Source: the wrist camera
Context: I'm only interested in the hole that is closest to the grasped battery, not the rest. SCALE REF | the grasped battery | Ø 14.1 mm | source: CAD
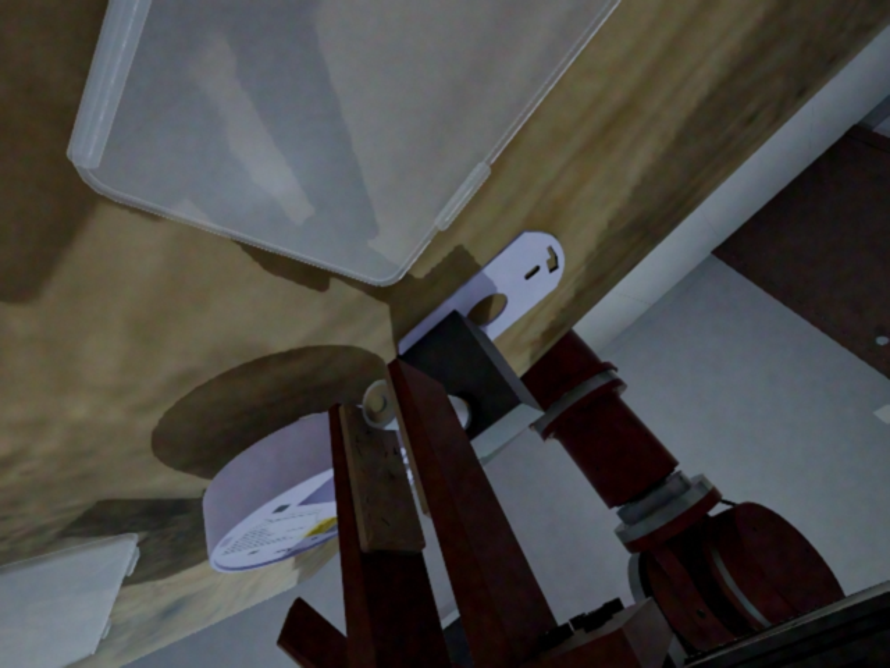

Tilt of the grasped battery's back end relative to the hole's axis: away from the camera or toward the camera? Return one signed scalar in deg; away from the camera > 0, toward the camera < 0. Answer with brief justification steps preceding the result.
If it were straight, the grasped battery would be seen about 26° from end-on
It's seen about 27° from end-on
Its back end leans 27 - 26 = 1° away from the camera, so its leading end points toward the camera
So: 1
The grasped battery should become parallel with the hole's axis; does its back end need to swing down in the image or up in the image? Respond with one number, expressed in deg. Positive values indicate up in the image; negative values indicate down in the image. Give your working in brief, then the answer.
Leading end at [456, 415]
30 mm back along its center line: [414, 409]
If it were straight, that would be at [417, 406]
The difference has a component of 2.7 px down in the image
At about 3.1 px/mm, that's 2.7 / 3.1 = 0.9 mm
Its back end leans asin(0.9 / 30) = 2° that way, so its leading end points up in the image
So: 2
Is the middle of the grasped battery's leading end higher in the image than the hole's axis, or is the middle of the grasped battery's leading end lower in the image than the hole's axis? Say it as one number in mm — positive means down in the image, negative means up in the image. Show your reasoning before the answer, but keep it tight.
Leading end at [456, 415], hole at [462, 409]
Gap along the axis ≈ 4.5 mm
Pushed straight in, it lands at [460, 416]
Its miss has a component of 7.0 px down in the image
Scale that way ≈ 2.48 px/mm
Offset = 7.0 / 2.48 = 2.8 mm
So: 2.8
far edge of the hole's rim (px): [446, 405]
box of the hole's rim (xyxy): [446, 391, 479, 428]
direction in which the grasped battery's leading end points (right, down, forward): [0.48, 0.26, 0.84]
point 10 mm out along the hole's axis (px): [452, 406]
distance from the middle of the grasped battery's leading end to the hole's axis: 2.8 mm
